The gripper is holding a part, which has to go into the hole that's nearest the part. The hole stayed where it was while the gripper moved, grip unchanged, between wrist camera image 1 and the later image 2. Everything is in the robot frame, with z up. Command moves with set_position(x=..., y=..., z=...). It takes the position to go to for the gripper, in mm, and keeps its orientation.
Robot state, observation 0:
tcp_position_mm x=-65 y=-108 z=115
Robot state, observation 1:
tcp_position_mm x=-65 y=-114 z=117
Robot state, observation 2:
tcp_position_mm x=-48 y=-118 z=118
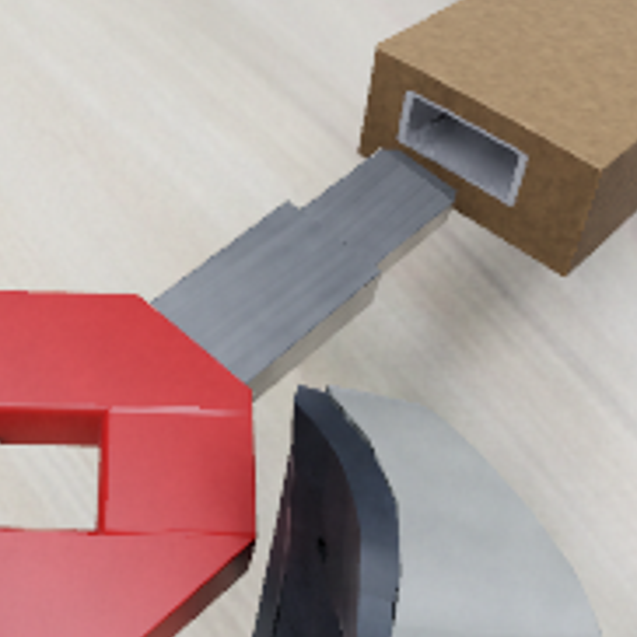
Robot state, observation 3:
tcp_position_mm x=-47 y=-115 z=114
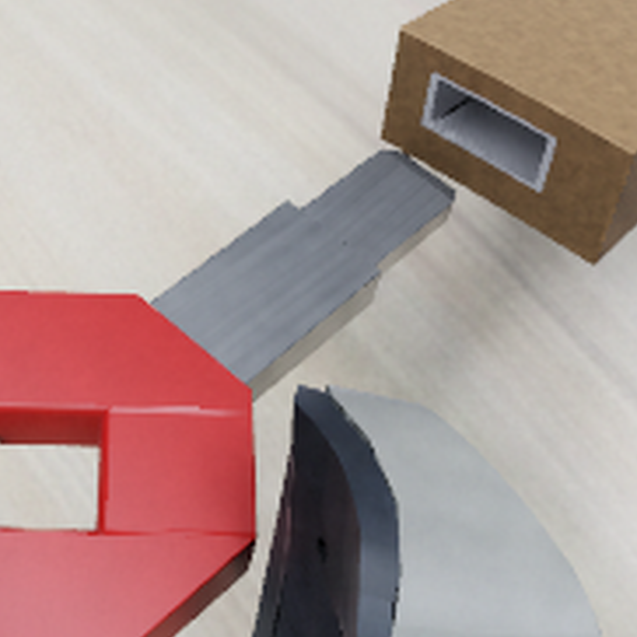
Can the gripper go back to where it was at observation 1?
set_position(x=-65, y=-114, z=117)
